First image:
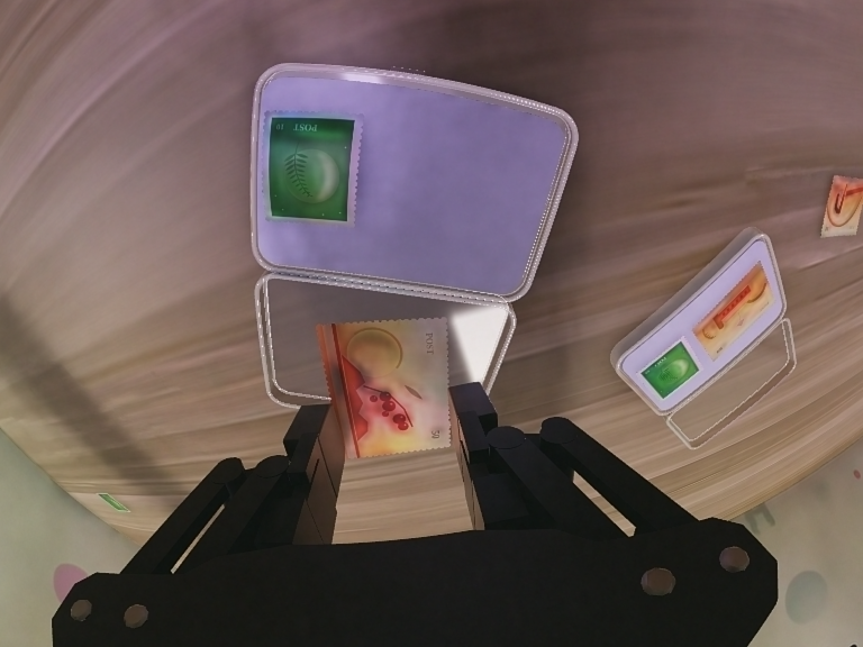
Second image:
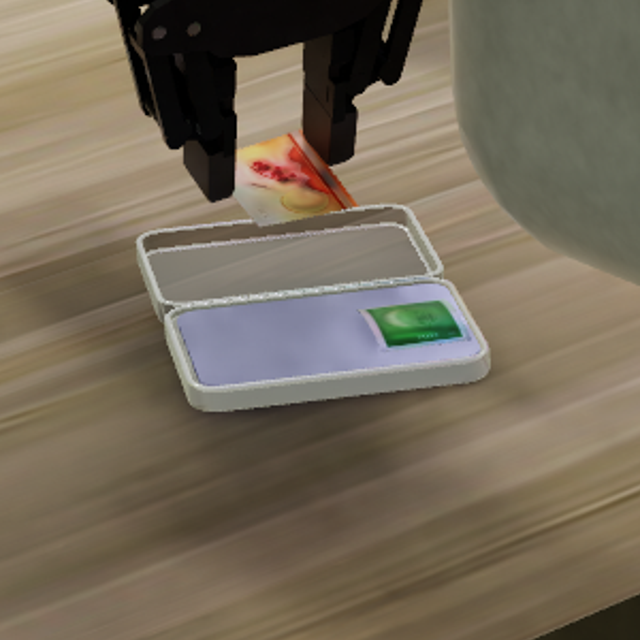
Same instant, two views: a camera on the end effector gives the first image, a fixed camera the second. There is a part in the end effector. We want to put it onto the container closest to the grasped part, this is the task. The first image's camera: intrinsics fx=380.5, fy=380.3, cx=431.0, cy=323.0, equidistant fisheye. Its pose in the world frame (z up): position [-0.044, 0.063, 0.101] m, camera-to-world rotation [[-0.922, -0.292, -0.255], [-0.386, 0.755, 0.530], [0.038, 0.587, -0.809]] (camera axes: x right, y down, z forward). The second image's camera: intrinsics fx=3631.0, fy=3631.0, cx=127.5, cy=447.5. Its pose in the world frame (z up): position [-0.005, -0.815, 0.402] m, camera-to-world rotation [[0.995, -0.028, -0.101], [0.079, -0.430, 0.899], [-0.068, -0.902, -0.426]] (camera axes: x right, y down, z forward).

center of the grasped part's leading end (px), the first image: x=389, y=392
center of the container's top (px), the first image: x=388, y=286
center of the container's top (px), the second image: x=305, y=293
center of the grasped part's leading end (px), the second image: x=280, y=183
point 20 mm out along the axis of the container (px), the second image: x=301, y=226
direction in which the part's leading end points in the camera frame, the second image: [0.05, 0.79, 0.62]
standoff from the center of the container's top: 28.3 mm
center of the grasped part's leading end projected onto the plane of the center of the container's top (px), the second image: x=286, y=276
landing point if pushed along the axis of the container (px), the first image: x=393, y=325
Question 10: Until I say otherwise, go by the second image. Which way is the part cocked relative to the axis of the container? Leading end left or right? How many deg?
1 deg left
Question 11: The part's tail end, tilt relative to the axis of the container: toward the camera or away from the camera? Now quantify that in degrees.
13 deg toward
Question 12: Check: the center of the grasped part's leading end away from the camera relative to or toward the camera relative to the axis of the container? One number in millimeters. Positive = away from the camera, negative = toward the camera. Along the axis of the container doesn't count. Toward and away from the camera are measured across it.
12.9
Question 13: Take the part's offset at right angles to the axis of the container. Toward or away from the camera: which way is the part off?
Away from the camera
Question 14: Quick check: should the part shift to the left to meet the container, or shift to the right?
It should shift to the right.
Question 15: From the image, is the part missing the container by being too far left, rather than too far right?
Yes
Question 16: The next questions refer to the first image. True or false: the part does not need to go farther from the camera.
True
